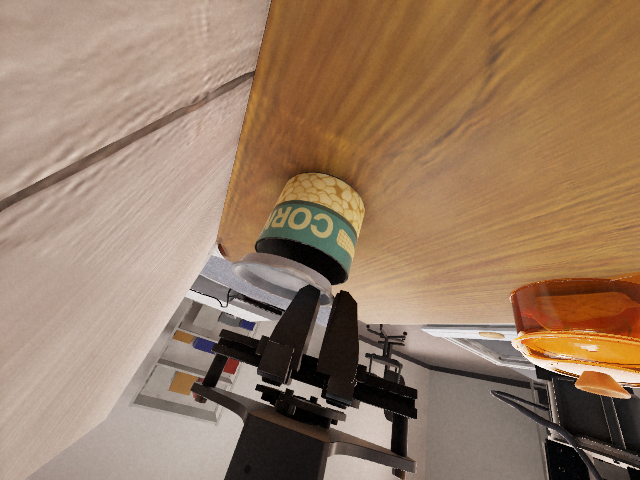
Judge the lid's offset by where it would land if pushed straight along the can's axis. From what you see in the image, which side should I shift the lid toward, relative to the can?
The right
